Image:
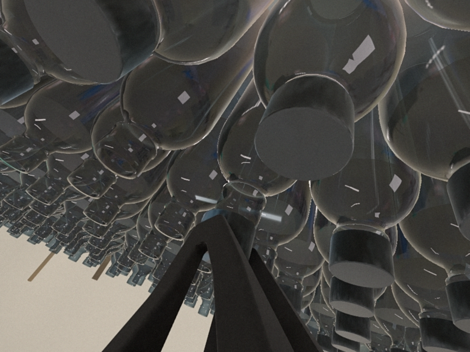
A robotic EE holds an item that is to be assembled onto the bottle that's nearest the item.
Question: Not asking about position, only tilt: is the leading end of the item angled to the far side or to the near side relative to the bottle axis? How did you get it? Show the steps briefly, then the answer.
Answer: Leading end at (229, 225)
10 mm back along its center line: (223, 243)
If it were straight, that would be at (221, 243)
The difference has a component of 0.4 px to the near side
At about 0.76 px/mm, that's 0.4 / 0.76 = 0.5 mm
Its tail end leans asin(0.5 / 10) = 3° that way, so its leading end points to the far side
=> far side
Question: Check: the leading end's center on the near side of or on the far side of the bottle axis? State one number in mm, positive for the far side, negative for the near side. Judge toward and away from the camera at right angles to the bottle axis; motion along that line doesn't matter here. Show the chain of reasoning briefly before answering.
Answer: Leading end at (229, 225), bottle at (233, 222)
Gap along the axis ≈ 4.0 mm
Pushed straight on, it lands at (231, 218)
Its miss has a component of 2.0 px to the near side
Scale that way ≈ 0.86 px/mm
Offset = 2.0 / 0.86 = 2.3 mm
=> -2.3
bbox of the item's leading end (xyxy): [203, 209, 255, 239]
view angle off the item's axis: 62 degrees
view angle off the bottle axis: 64 degrees
